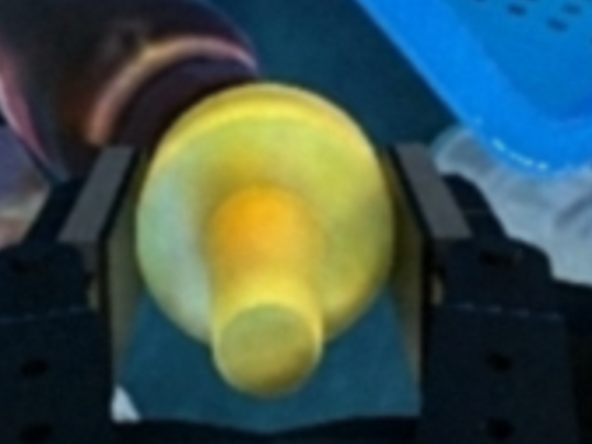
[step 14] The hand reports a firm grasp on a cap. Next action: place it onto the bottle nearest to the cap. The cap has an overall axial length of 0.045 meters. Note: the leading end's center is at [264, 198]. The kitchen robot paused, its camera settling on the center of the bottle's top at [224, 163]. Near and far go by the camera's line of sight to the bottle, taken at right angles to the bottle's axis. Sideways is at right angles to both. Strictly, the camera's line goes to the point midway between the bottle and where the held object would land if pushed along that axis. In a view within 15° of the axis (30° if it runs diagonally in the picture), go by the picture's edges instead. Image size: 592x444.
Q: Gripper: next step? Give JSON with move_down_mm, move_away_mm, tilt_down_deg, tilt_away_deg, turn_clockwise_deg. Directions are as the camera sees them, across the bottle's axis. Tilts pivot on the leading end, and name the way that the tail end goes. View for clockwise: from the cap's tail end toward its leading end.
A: {"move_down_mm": -0.3, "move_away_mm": 0.2, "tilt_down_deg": -18, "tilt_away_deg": 19, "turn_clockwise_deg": 0}
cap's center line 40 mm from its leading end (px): [267, 330]
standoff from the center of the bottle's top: 17.6 mm
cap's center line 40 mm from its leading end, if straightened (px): [399, 312]
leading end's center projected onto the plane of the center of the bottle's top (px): [223, 164]
